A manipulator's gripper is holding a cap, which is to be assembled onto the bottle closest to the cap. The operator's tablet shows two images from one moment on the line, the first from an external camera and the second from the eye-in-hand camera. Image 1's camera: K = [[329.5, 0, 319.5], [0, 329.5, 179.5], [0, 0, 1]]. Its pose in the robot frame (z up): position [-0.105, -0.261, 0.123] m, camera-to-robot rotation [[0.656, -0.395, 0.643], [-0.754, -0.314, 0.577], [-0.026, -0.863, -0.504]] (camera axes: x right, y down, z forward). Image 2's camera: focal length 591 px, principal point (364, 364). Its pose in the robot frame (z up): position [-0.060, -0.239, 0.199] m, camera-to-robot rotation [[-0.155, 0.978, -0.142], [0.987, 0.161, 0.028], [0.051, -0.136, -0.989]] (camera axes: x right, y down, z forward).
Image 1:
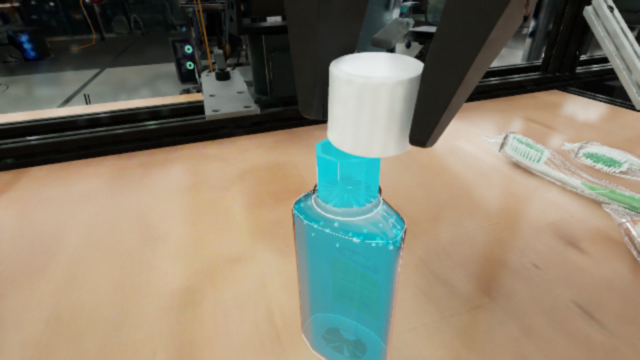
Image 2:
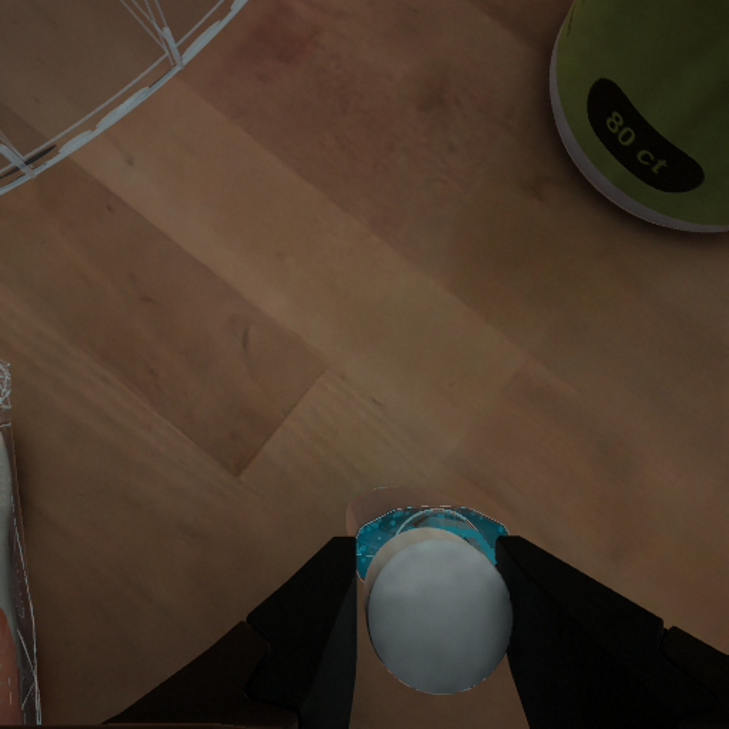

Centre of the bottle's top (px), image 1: (347, 147)
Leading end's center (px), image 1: (371, 135)
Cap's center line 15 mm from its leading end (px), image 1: (376, 78)
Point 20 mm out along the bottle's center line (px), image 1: (348, 71)
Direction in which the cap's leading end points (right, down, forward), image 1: [0.02, 0.82, 0.58]
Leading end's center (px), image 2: (427, 594)
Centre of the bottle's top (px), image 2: (453, 573)
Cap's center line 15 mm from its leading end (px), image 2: (437, 611)
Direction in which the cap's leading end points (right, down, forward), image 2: [0.00, 0.21, 0.98]
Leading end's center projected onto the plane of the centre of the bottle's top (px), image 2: (424, 589)
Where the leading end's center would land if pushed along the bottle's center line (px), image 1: (370, 148)

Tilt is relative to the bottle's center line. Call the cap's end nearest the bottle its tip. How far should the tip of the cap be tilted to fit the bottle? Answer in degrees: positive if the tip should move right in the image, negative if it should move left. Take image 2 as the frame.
-3.0°

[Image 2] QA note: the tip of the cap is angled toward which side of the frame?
Right

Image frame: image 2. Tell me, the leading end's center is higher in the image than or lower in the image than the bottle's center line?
Lower

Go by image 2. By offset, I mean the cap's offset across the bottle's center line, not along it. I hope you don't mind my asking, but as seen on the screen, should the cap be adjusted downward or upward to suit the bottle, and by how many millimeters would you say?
Upward, 2.8 mm

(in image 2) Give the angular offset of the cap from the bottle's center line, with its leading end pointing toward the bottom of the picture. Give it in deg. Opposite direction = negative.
4.1

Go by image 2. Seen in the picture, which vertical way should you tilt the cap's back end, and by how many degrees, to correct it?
Down, 4.1°
